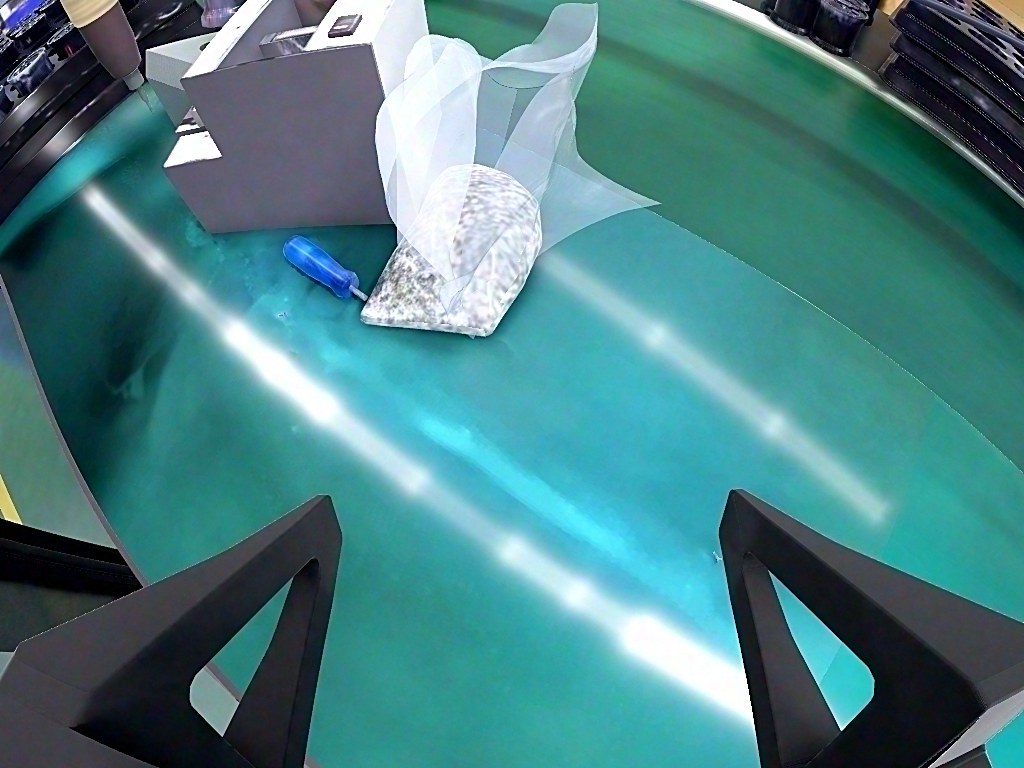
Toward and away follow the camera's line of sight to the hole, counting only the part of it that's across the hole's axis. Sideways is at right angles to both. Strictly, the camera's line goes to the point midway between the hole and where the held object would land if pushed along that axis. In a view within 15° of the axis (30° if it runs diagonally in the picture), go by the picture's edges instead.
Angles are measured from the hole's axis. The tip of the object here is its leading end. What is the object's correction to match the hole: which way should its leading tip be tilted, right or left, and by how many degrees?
Left, 9 degrees
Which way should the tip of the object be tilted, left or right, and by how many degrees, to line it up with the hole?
Left, 9 degrees
